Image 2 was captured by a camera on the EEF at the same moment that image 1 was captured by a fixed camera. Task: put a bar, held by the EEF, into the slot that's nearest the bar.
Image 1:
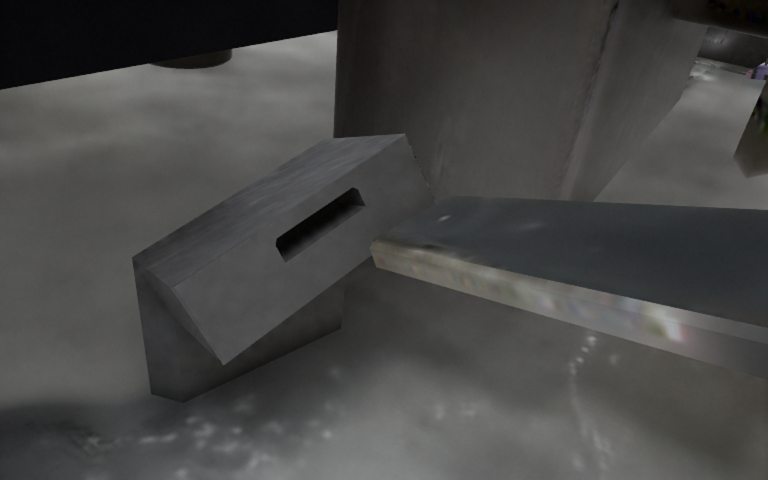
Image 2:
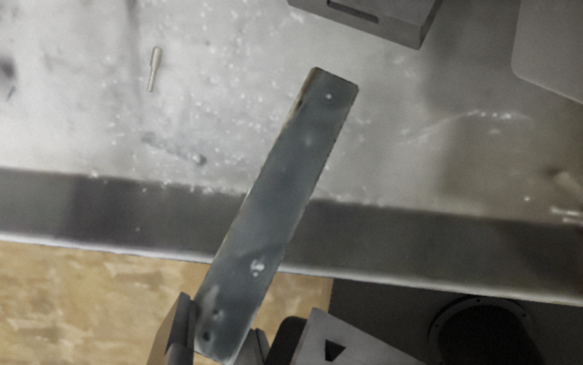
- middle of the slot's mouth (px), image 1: (321, 223)

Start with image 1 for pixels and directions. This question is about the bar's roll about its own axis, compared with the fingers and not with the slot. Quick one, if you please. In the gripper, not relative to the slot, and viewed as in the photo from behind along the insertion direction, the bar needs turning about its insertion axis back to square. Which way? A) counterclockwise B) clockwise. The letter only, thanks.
B

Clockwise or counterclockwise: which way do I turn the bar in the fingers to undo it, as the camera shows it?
clockwise
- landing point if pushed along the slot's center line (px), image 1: (344, 217)
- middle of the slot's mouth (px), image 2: (352, 11)
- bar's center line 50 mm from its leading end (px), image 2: (286, 179)

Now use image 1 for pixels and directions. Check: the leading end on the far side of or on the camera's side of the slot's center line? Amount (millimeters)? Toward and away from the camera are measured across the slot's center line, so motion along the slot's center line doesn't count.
far side, 5.7 mm

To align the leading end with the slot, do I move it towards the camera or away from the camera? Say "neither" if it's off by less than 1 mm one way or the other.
towards

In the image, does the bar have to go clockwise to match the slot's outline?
No.

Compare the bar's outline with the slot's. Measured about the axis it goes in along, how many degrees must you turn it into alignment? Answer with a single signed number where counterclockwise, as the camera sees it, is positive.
+7 degrees
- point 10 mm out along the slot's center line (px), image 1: (341, 227)
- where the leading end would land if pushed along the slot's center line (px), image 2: (364, 18)
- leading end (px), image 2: (336, 76)
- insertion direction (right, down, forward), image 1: [-0.53, -0.11, 0.84]
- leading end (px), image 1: (411, 228)
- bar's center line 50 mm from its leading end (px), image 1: (633, 259)

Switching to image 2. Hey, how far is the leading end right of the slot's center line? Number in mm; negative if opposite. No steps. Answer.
6.2

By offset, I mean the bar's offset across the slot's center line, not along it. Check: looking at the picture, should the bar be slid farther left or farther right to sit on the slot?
Farther left
